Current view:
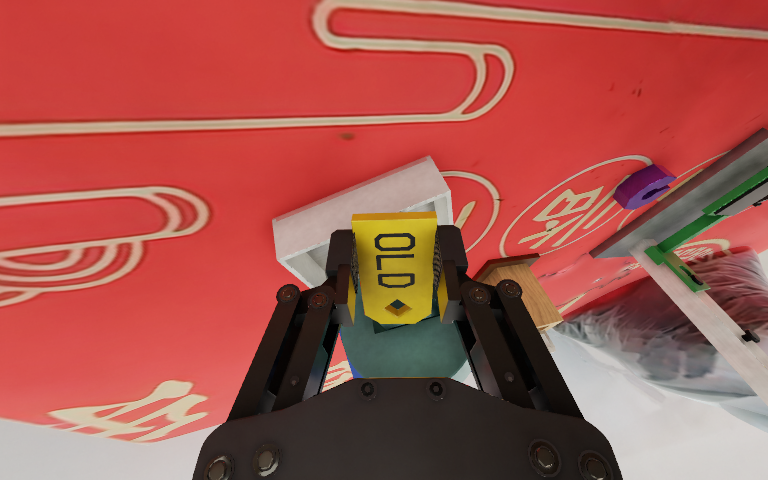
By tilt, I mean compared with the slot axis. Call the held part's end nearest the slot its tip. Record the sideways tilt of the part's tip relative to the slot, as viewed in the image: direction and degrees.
Left, 11°
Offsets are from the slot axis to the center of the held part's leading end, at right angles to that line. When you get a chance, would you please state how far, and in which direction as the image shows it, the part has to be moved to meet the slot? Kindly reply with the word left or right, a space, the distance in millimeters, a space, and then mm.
right 1.8 mm
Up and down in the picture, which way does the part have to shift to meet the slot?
Up
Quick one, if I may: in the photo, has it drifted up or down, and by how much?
Down, 3.9 mm
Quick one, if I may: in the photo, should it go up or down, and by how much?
Up, 3.9 mm
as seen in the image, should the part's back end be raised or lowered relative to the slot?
it should be lowered.
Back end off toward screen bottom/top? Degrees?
Toward screen top, 21°
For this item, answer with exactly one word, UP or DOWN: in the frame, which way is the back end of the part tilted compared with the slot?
UP
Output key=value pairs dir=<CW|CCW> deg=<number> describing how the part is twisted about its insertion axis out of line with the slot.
dir=CW deg=10
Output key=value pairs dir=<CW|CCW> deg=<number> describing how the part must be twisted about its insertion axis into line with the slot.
dir=CCW deg=10
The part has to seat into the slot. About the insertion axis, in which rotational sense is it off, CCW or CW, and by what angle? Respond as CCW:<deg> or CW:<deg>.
CW:10
